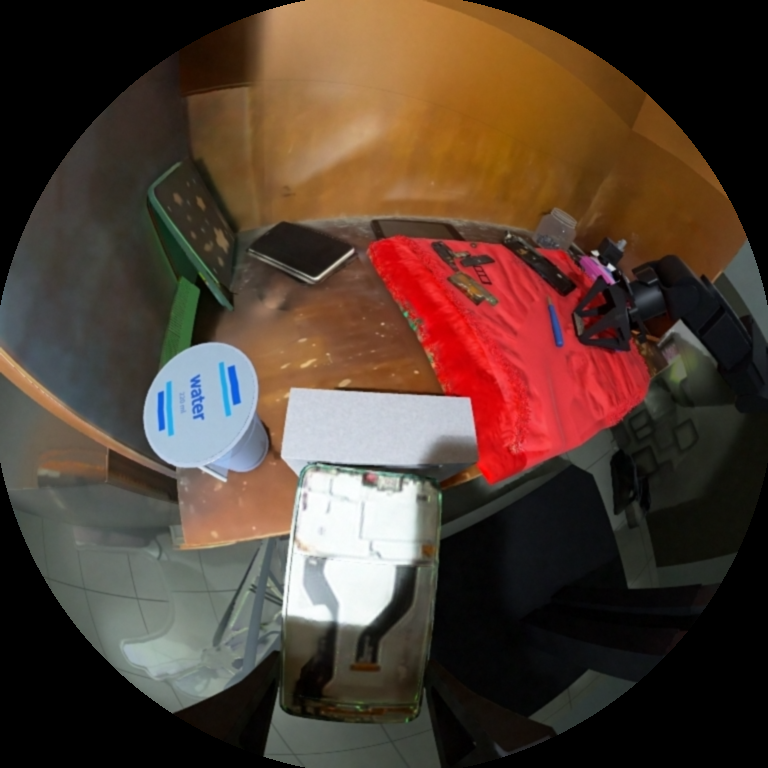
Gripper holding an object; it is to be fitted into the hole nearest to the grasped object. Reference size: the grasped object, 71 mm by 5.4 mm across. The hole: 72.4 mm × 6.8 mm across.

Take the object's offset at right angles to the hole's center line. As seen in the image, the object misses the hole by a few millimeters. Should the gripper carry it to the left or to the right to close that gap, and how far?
To the right, 1.8 mm
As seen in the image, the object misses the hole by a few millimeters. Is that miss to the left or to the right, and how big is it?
To the left, 1.8 mm
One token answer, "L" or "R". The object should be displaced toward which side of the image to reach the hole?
R
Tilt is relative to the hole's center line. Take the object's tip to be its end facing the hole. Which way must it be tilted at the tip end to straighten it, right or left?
left
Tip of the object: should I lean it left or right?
Left.
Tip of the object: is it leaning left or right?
Right.
